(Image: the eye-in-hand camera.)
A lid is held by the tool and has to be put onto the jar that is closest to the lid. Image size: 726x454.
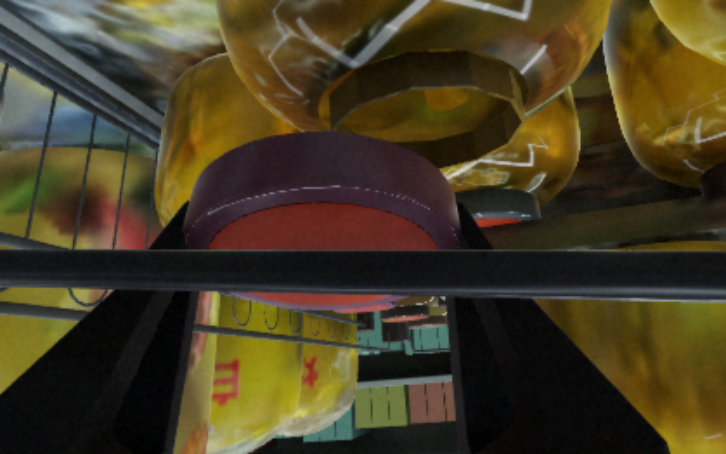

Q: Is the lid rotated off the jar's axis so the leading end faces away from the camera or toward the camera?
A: away
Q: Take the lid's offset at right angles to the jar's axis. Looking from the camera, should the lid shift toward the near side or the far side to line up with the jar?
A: Far side
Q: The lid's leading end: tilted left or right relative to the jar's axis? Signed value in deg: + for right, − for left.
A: 1
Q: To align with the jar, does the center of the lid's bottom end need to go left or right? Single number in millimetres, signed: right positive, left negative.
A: 31.5
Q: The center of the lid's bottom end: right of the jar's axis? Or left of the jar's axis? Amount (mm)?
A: left, 31.5 mm
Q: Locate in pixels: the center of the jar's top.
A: [427, 136]
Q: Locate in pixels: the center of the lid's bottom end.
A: [327, 214]
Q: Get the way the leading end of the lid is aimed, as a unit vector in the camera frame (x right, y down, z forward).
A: [-0.05, -0.81, 0.58]
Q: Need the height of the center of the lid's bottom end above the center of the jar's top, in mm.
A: 26.4 mm
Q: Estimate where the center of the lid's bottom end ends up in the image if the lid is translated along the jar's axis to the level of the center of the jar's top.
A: [324, 130]
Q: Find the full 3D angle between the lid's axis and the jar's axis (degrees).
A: 14°
